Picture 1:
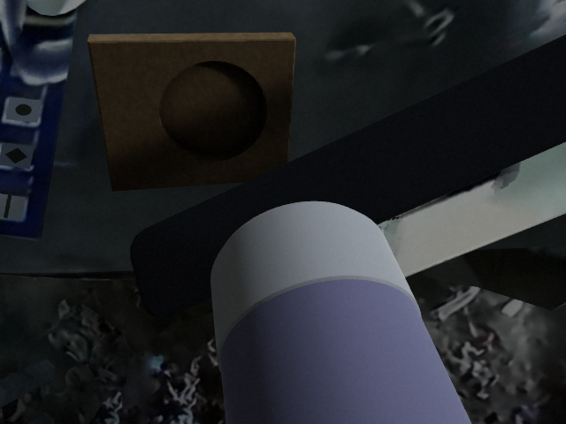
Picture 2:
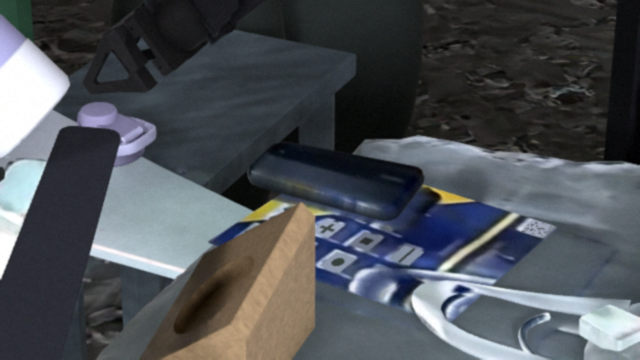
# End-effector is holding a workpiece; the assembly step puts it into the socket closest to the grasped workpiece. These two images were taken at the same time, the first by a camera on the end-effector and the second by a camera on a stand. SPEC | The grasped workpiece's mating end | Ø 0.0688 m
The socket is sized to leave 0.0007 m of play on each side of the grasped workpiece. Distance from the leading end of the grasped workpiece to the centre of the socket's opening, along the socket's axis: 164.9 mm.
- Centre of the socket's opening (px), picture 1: [214, 114]
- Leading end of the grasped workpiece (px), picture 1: [298, 262]
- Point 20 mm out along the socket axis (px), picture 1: [217, 127]
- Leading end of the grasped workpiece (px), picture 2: [35, 122]
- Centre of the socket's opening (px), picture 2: [213, 294]
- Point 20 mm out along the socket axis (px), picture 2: [193, 273]
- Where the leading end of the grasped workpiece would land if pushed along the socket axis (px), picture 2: [213, 305]
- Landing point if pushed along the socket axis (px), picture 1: [237, 99]
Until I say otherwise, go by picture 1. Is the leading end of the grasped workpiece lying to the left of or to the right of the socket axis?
Right
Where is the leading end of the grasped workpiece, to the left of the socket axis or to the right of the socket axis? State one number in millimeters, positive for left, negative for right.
-17.7
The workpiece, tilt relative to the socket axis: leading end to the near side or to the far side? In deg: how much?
5° to the near side
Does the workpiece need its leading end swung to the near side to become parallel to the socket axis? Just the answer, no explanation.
No
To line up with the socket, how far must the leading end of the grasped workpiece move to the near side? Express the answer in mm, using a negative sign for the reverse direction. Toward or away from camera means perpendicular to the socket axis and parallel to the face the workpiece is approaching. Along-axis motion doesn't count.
-5.2
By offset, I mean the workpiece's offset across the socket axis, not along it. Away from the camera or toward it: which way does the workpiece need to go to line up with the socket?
away
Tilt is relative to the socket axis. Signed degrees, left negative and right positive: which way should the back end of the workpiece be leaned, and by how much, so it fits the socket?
+3°
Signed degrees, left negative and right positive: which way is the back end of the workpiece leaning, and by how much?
-3°
